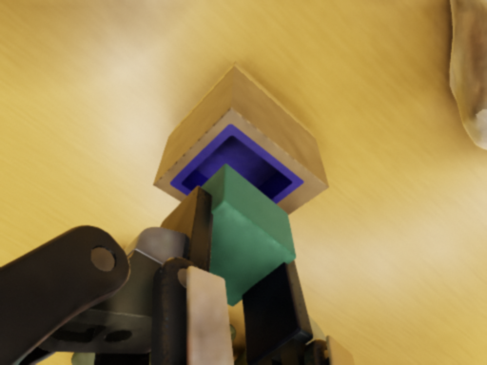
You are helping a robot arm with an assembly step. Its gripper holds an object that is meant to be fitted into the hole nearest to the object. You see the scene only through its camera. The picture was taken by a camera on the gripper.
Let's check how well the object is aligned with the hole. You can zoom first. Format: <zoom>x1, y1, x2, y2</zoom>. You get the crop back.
<zoom>130, 80, 340, 290</zoom>
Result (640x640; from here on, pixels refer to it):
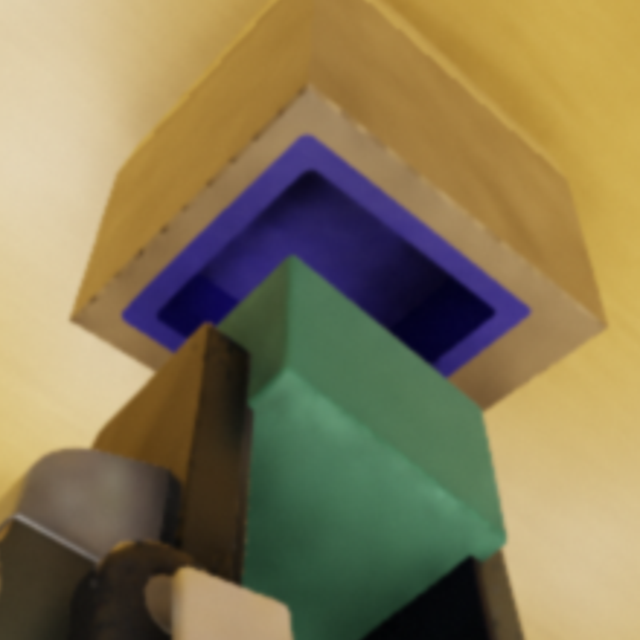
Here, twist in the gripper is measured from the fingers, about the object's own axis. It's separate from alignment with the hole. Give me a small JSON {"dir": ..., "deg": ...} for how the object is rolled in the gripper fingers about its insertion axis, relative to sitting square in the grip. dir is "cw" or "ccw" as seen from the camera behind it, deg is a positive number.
{"dir": "cw", "deg": 2}
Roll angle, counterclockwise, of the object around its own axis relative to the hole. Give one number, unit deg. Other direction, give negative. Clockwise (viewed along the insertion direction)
-2
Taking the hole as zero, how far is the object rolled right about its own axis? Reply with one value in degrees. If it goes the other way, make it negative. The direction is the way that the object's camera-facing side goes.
2
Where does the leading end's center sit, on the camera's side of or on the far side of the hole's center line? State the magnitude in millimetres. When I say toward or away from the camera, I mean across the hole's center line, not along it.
0 mm
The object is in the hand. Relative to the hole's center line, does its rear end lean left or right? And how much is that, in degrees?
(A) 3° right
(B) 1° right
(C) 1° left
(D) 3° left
A
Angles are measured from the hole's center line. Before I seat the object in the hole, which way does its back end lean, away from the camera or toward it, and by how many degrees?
Toward the camera, by 11 degrees.
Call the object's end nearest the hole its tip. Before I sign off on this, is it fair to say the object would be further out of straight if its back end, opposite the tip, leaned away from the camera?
No
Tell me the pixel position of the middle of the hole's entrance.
(326,316)
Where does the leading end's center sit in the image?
(305,412)
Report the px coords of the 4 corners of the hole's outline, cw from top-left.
(149,316), (310,165), (503,314), (338,435)
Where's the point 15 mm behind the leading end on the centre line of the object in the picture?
(307,487)
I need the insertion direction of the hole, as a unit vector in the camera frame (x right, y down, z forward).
[0.01, -0.65, 0.76]
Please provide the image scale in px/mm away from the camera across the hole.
5.1
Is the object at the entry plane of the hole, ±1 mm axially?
No
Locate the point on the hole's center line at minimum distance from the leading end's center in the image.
(322,415)
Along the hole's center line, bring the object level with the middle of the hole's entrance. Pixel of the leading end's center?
(310,314)
